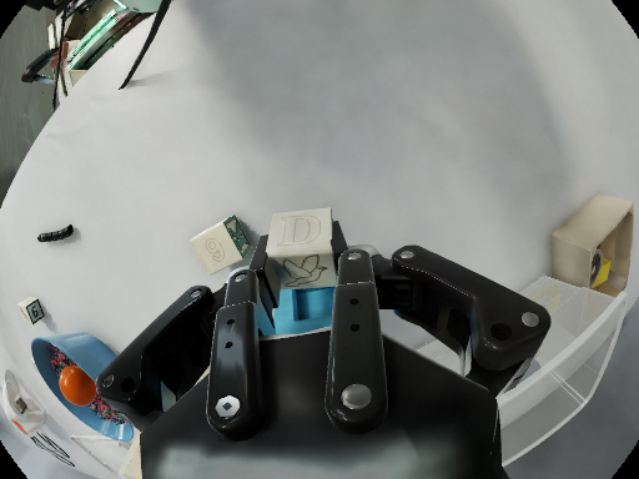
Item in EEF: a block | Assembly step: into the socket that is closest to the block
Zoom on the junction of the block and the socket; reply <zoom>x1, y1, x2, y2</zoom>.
<zoom>220, 180, 400, 360</zoom>
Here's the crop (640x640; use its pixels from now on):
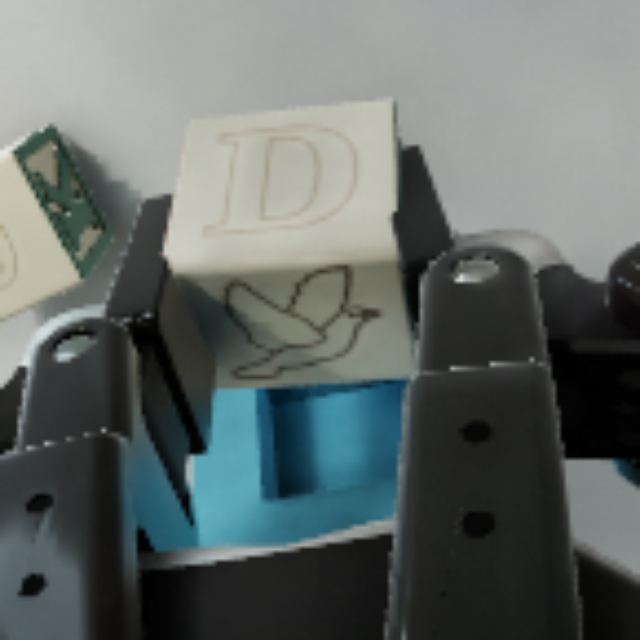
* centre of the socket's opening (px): (347,411)
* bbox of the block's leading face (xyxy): [217, 231, 421, 395]
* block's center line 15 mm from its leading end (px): (303,247)
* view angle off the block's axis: 38.4 degrees
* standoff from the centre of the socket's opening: 22 mm
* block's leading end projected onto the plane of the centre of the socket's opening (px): (345,396)
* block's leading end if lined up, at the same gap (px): (322,324)
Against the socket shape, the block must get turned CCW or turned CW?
CCW
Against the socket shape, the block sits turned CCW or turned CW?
CW
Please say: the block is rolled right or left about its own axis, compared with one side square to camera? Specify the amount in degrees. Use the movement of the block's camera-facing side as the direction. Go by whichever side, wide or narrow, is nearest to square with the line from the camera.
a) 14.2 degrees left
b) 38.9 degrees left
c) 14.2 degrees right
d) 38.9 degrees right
a
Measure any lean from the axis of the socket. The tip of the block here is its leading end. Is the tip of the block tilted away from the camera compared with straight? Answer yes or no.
yes
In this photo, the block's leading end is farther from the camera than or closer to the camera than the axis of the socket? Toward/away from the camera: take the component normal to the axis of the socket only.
farther
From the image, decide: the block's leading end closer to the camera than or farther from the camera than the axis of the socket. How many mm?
3 mm farther
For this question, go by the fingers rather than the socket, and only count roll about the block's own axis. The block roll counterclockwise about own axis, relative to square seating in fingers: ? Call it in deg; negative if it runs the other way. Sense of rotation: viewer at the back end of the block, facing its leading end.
-7.7
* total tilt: 6.5 degrees
